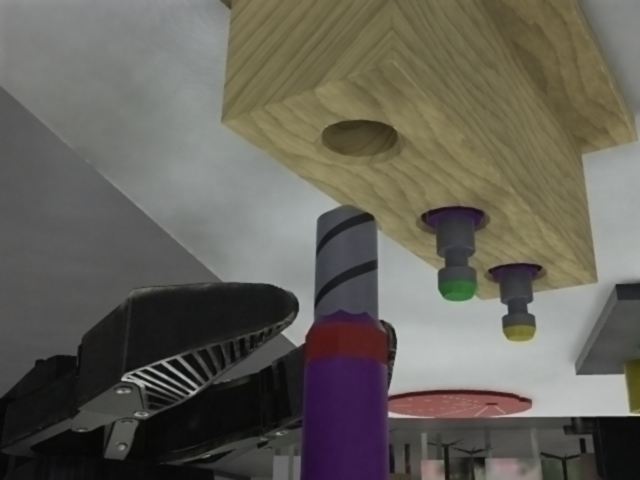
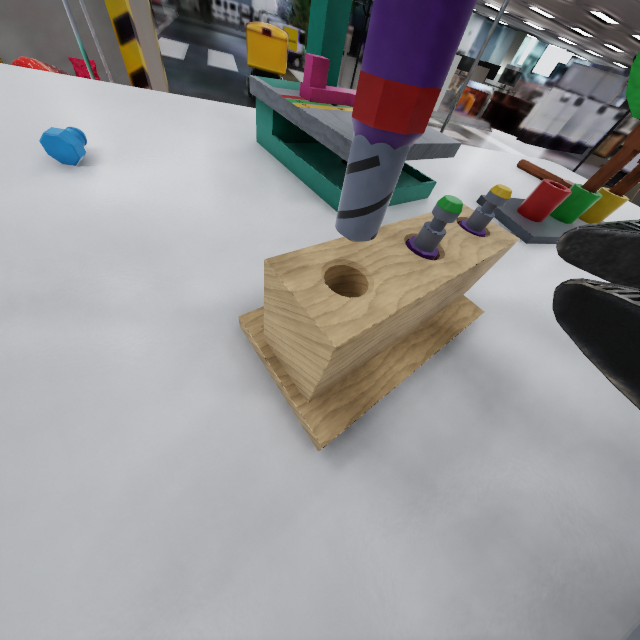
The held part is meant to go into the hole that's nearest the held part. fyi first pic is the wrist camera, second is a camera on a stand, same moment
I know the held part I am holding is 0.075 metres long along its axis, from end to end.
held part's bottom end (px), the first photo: [347, 209]
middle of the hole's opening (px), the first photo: [359, 144]
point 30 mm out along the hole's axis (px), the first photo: [358, 277]
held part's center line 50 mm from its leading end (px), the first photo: [344, 471]
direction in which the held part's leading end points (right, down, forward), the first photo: [0.03, -0.90, 0.43]
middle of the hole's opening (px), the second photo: [347, 277]
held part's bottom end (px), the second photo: [353, 237]
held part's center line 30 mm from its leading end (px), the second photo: [395, 92]
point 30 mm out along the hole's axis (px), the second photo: [382, 189]
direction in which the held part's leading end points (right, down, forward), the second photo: [-0.14, 0.59, 0.79]
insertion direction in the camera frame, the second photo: [-0.20, 0.59, 0.78]
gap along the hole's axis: 17.1 mm
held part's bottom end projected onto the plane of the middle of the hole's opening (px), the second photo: [338, 281]
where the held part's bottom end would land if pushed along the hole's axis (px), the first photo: [348, 134]
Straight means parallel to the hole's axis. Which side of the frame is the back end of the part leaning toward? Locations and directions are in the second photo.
Left
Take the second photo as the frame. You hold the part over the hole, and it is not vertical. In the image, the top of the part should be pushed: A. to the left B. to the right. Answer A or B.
B
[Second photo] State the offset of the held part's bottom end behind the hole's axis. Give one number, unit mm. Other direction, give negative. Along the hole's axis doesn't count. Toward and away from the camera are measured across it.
-3.7
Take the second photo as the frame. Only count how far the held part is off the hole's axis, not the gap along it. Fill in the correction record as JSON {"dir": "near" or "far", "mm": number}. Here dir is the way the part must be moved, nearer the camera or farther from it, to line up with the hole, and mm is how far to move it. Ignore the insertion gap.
{"dir": "far", "mm": 3.7}
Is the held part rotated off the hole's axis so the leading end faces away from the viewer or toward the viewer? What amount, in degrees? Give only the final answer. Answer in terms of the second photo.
away, 1°
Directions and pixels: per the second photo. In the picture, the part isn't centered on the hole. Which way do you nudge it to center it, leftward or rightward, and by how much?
Rightward, 2.7 mm
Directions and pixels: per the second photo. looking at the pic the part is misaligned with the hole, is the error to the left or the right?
to the left
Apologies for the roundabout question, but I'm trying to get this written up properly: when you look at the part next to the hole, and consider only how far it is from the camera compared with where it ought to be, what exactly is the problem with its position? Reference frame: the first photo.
It's too close to the camera
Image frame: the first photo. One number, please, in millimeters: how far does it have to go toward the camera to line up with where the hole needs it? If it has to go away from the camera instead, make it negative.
-3.9 mm
